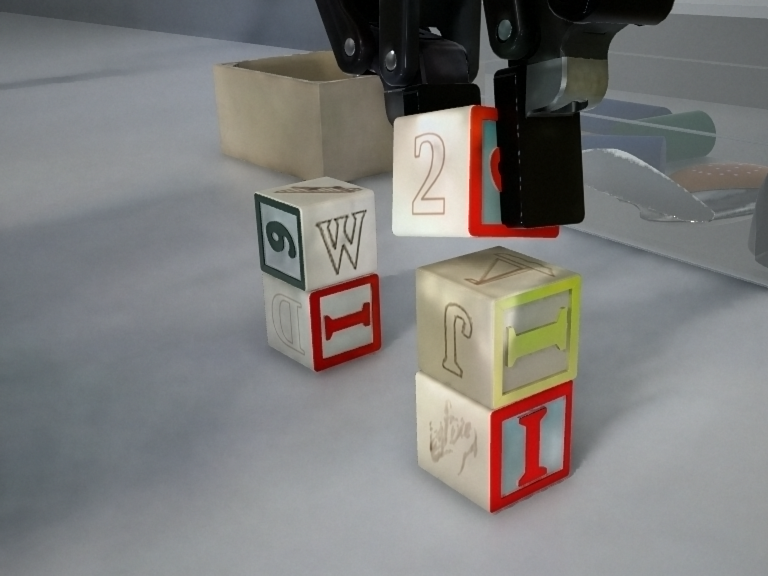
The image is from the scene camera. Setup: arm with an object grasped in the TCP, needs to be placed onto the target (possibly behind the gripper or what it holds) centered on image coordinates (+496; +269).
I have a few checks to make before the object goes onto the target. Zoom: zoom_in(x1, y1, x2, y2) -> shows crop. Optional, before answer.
zoom_in(300, 70, 650, 420)
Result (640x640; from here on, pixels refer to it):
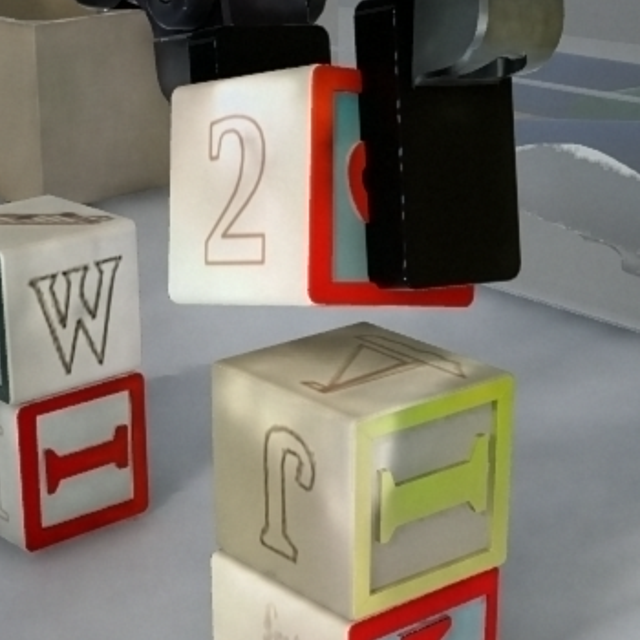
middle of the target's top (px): (360, 365)
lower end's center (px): (318, 305)
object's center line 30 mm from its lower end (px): (323, 85)
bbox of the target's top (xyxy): [207, 317, 518, 422]
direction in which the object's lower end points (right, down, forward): [-0.02, 1.00, 0.05]
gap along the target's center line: 9.4 mm
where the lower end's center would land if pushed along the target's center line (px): (318, 370)
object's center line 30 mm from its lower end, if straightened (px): (318, 87)
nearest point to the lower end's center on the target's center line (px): (360, 301)
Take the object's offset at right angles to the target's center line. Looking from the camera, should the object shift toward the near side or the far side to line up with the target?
Far side
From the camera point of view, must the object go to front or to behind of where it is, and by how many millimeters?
To behind, 2.0 mm
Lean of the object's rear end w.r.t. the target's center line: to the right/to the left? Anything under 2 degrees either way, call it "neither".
neither
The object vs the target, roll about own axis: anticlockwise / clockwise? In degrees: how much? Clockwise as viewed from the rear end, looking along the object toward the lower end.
anticlockwise, 1 degree
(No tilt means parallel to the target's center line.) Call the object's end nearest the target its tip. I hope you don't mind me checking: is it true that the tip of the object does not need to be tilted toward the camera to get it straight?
Yes
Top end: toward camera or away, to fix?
toward
